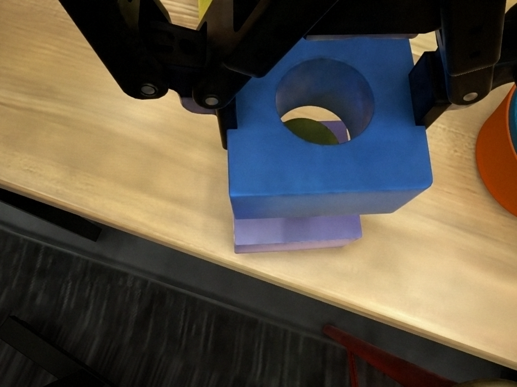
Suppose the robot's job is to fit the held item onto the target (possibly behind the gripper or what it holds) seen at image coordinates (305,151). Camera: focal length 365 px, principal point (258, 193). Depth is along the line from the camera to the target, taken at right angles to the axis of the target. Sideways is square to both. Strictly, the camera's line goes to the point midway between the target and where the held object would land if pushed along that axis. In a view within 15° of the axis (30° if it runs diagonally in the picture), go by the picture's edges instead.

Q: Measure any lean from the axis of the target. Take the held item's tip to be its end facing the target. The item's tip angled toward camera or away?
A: away
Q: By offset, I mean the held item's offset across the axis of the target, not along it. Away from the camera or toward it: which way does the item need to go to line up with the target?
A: toward
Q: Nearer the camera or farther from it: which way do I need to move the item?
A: Nearer the camera.
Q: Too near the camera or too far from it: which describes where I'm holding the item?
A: Too far from it.
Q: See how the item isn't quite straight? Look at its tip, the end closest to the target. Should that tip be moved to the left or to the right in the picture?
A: Left
